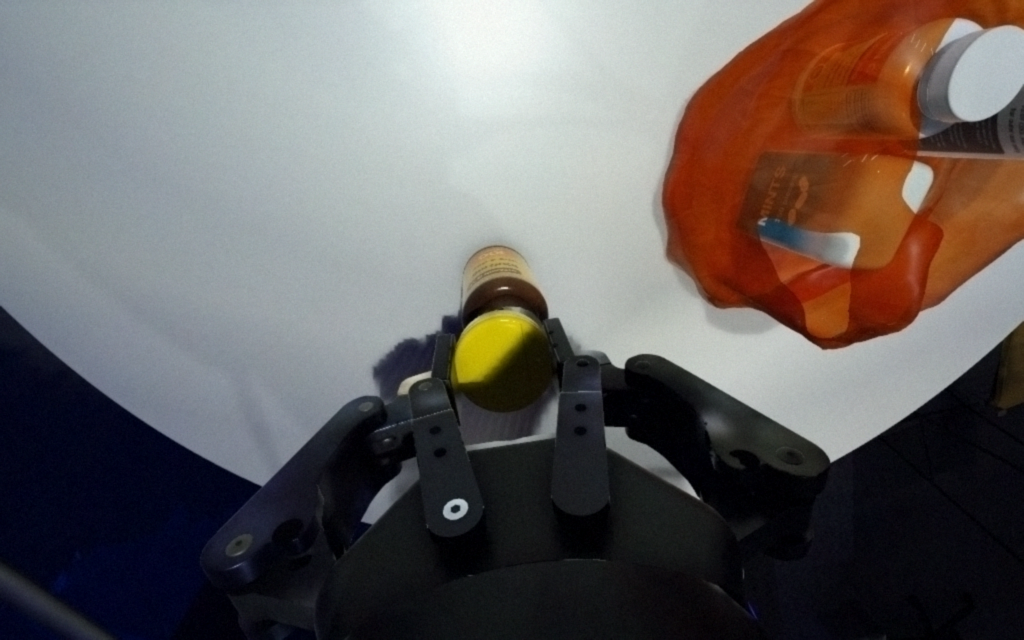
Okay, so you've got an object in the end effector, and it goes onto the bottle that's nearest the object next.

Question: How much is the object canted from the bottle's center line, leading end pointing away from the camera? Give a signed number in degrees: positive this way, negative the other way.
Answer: 12
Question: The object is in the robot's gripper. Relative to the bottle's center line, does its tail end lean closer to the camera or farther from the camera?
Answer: closer
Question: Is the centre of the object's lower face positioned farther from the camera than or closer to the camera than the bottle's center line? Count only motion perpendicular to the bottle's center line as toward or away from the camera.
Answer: closer
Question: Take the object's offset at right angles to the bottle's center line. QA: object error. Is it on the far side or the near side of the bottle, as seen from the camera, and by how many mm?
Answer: Near side, 11.6 mm
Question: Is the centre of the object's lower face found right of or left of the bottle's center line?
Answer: left
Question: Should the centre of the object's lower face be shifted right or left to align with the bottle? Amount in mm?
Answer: right, 4.6 mm
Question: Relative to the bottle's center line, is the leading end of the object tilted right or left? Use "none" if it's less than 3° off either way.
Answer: none
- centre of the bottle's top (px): (510, 339)
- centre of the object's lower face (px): (502, 355)
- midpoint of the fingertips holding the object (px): (501, 346)
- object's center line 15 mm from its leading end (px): (504, 367)
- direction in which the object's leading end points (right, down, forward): [-0.05, -0.21, 0.98]
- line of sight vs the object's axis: 17°
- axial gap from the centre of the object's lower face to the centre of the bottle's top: 36.5 mm
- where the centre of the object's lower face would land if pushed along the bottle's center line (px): (497, 321)
